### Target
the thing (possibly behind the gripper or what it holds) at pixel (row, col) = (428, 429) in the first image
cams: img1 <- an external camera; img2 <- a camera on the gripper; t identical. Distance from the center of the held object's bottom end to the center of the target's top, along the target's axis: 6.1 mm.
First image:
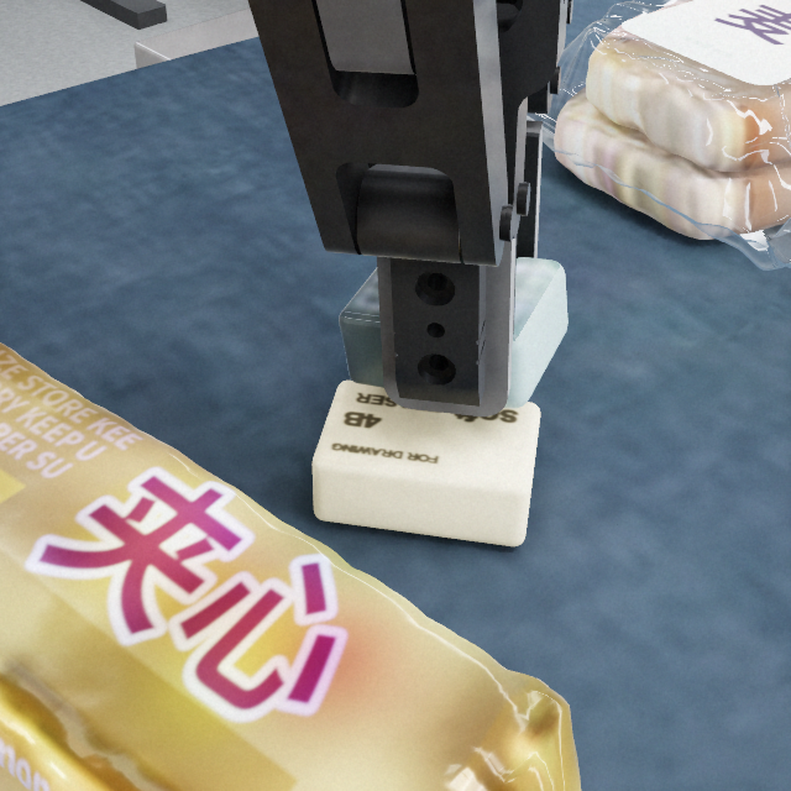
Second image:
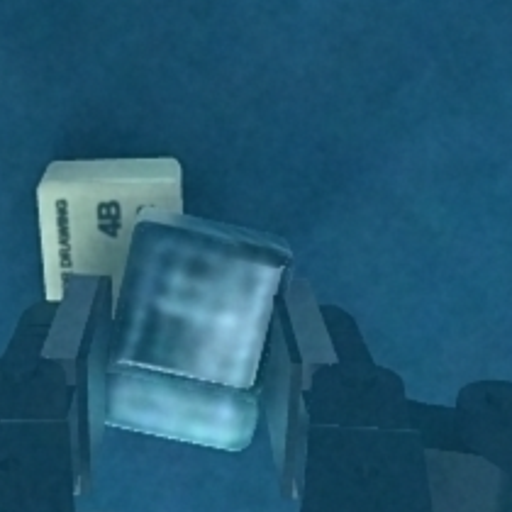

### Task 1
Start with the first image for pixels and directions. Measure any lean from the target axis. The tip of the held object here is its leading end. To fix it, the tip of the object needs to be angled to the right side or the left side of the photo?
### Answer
It needs to be angled to the left side.
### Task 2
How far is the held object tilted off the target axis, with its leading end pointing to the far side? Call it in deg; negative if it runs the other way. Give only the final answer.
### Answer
-0.6
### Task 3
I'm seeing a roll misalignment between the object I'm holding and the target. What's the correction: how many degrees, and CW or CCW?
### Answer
14.2° CCW
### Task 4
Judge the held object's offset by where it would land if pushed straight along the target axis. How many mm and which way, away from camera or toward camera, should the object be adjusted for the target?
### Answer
14.1 mm toward the camera.
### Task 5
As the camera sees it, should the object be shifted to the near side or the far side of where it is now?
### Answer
the near side
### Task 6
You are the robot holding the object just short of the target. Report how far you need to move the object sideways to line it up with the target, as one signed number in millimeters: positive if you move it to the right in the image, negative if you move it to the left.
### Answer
-4.9 mm
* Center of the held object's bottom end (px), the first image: [459, 358]
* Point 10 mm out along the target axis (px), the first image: [432, 386]
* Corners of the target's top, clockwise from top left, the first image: [340, 375], [541, 399], [529, 488], [310, 459]
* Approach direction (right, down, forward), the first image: [-0.02, 0.78, 0.62]
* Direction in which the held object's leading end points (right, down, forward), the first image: [0.13, 0.79, 0.60]
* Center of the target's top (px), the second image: [112, 284]
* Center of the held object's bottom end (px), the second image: [192, 313]
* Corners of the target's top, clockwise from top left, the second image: [36, 184], [179, 180], [184, 376], [53, 378]
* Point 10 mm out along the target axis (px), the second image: [109, 308]
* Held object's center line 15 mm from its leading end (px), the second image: [192, 340]
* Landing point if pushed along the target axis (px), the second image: [192, 299]
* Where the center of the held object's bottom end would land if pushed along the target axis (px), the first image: [458, 384]
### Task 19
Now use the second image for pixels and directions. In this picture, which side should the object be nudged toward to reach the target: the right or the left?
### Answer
It should be nudged toward the left.
